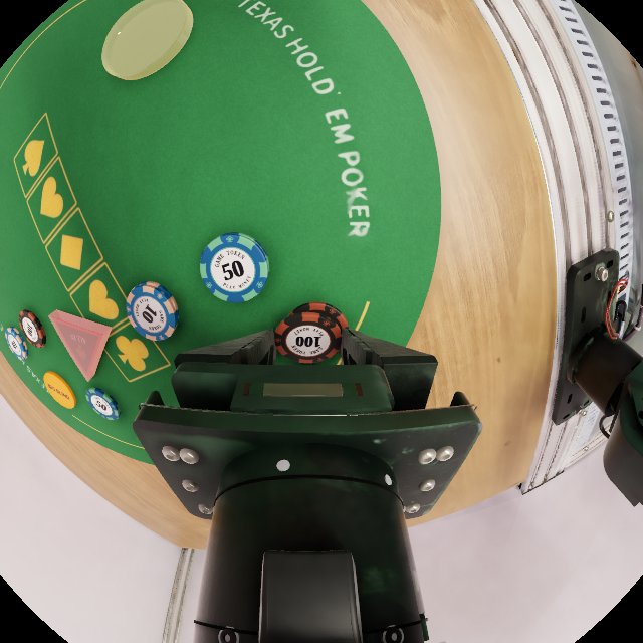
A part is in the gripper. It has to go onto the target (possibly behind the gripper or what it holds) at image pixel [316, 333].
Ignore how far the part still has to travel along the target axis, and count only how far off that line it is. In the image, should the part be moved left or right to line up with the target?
Right
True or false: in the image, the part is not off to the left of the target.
False
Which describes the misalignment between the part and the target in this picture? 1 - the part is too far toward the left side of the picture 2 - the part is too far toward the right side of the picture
1
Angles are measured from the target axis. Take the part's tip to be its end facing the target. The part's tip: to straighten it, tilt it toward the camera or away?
Away, by 14°.
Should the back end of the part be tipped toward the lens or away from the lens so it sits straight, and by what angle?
Toward the lens, 14°
